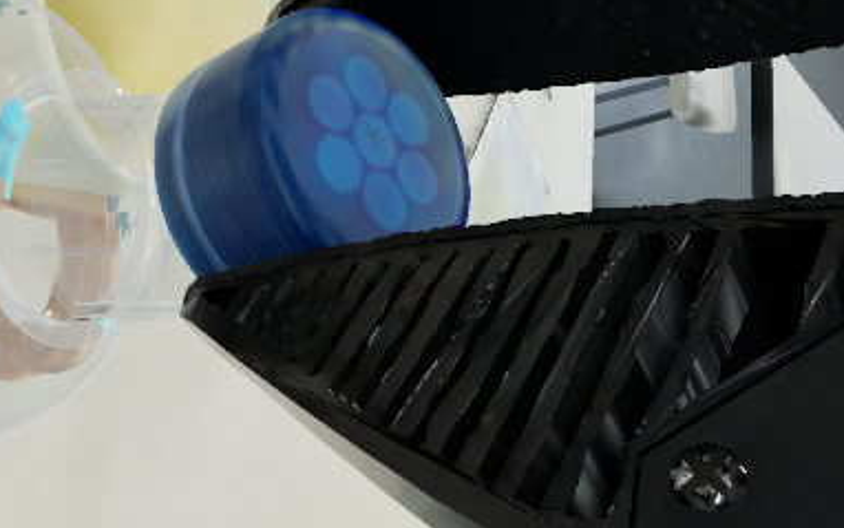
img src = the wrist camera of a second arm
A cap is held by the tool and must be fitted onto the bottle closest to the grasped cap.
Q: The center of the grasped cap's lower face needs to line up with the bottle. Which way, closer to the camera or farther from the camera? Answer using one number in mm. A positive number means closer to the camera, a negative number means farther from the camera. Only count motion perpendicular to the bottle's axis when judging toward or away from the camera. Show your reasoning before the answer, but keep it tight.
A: Leading end at (270, 192), bottle at (186, 206)
Gap along the axis ≈ 7.8 mm
Pushed straight on, it lands at (213, 194)
Its miss has a component of 27.5 px farther from the camera
Scale that way ≈ 5.64 px/mm
Offset = 27.5 / 5.64 = 4.9 mm
Answer: 4.9

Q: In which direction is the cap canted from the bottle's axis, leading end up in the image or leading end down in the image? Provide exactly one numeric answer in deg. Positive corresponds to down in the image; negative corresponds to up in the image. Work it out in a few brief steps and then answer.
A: Leading end at (270, 192)
10 mm back along its center line: (331, 162)
If it were straight, that would be at (348, 190)
The difference has a component of 28.1 px up in the image
At about 9.63 px/mm, that's 28.1 / 9.63 = 2.9 mm
Its tail end leans asin(2.9 / 10) = 17° that way, so its leading end points down in the image
Answer: 17

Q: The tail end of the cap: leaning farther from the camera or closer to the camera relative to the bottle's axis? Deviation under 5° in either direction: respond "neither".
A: Closer

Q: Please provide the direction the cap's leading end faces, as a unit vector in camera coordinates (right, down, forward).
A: [-0.67, 0.31, 0.68]

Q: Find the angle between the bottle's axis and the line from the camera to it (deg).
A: 51

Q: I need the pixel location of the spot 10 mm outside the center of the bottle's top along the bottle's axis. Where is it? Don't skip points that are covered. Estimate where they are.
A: (260, 205)
